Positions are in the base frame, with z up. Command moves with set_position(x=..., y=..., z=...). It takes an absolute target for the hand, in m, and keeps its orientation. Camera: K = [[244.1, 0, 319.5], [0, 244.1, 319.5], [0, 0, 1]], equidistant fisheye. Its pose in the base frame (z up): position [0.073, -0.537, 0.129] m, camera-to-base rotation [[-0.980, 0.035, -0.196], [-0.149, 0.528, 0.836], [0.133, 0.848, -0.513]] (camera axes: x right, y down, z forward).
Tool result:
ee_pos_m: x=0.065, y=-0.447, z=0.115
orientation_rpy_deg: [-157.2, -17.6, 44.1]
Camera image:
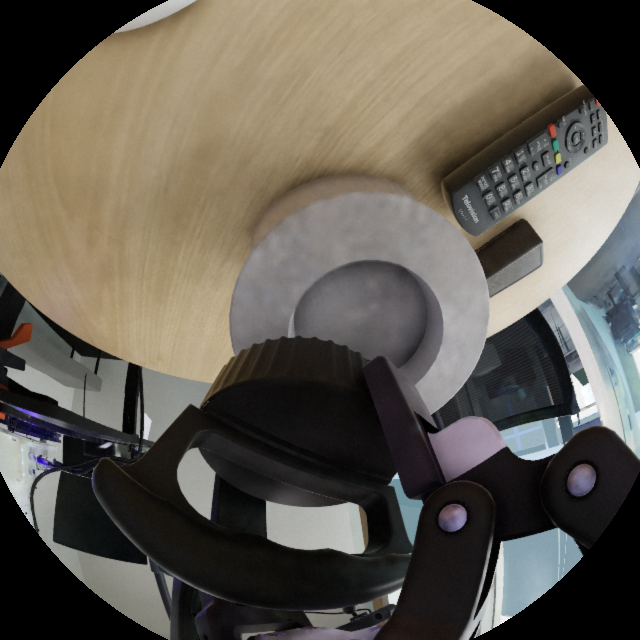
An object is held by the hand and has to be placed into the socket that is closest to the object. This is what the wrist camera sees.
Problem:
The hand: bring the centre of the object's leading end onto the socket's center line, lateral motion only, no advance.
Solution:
set_position(x=0.040, y=-0.466, z=0.108)
